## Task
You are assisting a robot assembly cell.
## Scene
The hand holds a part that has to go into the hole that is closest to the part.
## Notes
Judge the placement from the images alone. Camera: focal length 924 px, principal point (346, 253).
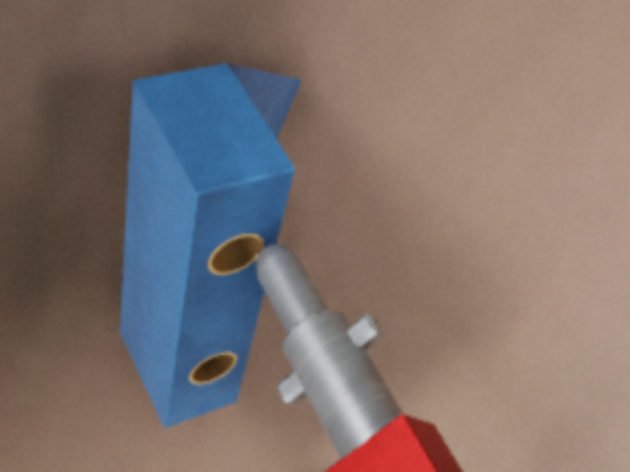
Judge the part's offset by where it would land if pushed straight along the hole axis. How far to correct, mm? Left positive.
5.3 mm
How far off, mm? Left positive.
-5.3 mm
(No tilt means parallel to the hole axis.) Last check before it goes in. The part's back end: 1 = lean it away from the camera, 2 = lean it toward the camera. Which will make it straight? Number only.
1
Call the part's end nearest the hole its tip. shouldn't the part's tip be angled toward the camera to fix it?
yes
